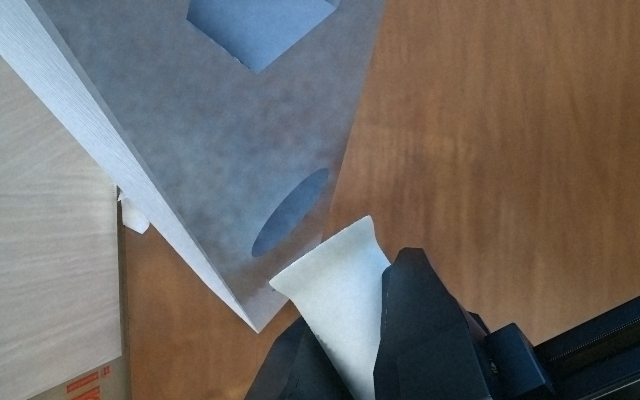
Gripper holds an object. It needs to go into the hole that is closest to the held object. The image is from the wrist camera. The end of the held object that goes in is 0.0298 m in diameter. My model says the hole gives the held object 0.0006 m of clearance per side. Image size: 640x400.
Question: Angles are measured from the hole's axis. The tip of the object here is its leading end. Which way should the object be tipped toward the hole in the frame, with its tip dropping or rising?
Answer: dropping
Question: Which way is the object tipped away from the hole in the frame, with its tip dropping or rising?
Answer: rising
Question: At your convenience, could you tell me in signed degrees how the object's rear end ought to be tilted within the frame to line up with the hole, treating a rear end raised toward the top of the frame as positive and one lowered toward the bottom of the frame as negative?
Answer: +16.3°
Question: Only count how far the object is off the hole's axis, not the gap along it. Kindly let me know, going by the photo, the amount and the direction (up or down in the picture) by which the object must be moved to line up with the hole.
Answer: Up, 2 mm
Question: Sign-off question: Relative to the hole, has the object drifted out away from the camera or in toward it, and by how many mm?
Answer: In toward the camera, 7 mm
